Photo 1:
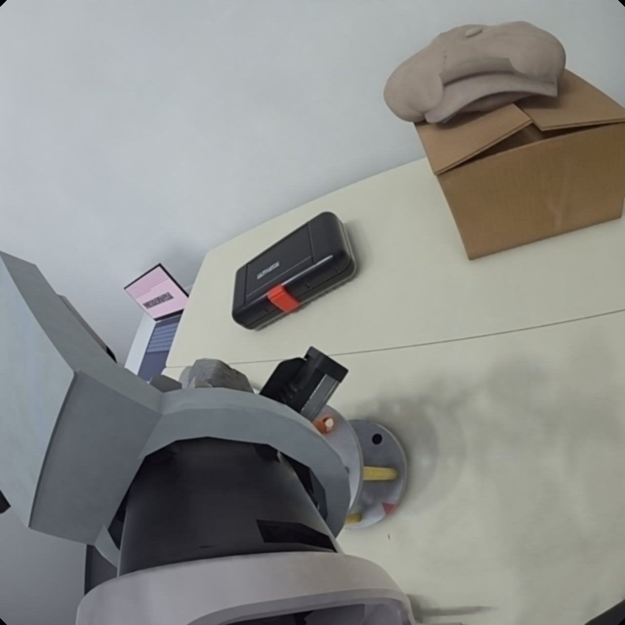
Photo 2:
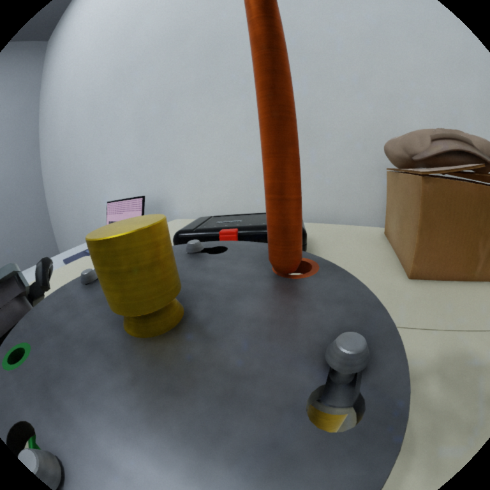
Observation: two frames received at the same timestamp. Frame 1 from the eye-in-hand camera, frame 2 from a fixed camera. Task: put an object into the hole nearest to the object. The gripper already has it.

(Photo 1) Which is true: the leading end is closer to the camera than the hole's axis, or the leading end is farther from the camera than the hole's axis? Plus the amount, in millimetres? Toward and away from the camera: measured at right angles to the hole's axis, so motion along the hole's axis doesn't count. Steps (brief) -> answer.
Photo 1: leading end at (322, 428), hole at (326, 424)
Photo 2: leading end at (285, 268), hole at (295, 267)
Let g be the gap along the axis, d the offset away from photo 1's camera, and s the offset downward in photo 1
s ≈ 4.9 mm
In photo 1 it looks 2.1 mm out along the axis: 0.57 g + 0.82 d - 0.01 s = 2.1
In photo 2 it looks -0.3 mm out along the axis: 0.9 g + 0.2 d - 0.4 s = -0.3
Solving: g = 1.5 mm, d = 1.6 mm
=> 1.6 mm farther
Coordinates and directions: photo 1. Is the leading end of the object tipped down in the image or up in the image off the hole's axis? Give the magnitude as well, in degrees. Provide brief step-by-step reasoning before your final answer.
Leading end at (322, 428)
50 mm back along its center line: (285, 416)
If it were straight, that would be at (284, 417)
The difference has a component of 0.4 px up in the image
At about 1.35 px/mm, that's 0.4 / 1.35 = 0.3 mm
Its back end leans asin(0.3 / 50) = 0° that way
=> 0°
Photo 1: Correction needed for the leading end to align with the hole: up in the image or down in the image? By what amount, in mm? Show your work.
Leading end at (322, 428), hole at (326, 424)
Gap along the axis ≈ 1.4 mm
Pushed straight in, it lands at (323, 429)
Its miss has a component of 5.6 px down in the image
Scale that way ≈ 1.15 px/mm
Offset = 5.6 / 1.15 = 4.9 mm
=> 4.9 mm up
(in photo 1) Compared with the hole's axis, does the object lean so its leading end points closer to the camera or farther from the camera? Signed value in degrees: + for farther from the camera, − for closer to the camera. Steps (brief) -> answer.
If it were straight, the object would be seen about 35° from end-on
It's seen about 35° from end-on
Its back end leans 35 - 35 = 0°
=> 0
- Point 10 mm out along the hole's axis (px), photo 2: (295, 242)
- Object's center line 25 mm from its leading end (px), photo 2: (283, 198)
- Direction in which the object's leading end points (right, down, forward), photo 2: [0.09, 0.94, 0.34]
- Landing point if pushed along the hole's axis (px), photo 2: (285, 271)
